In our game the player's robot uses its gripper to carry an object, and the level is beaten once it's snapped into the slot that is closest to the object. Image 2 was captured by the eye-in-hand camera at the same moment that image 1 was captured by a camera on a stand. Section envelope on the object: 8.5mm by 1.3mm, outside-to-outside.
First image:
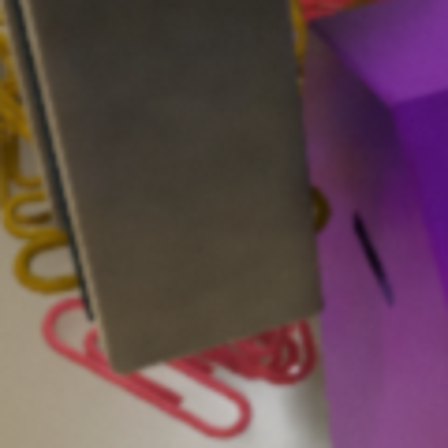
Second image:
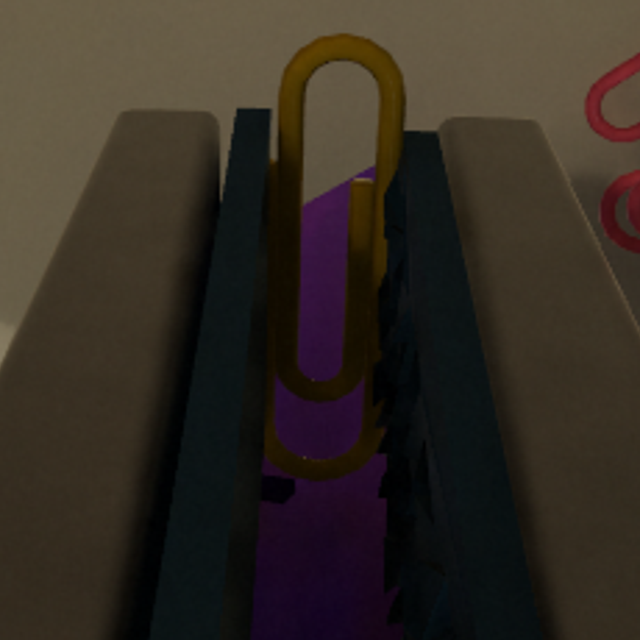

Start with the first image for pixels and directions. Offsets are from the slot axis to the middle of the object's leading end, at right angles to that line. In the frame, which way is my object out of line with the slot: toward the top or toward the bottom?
top
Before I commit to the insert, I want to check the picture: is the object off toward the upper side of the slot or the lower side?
It's off toward the upper side in the picture.
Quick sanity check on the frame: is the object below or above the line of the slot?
Above
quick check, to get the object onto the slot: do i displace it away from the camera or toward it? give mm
toward the camera, 3 mm
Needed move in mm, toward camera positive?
3 mm
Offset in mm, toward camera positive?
-3 mm
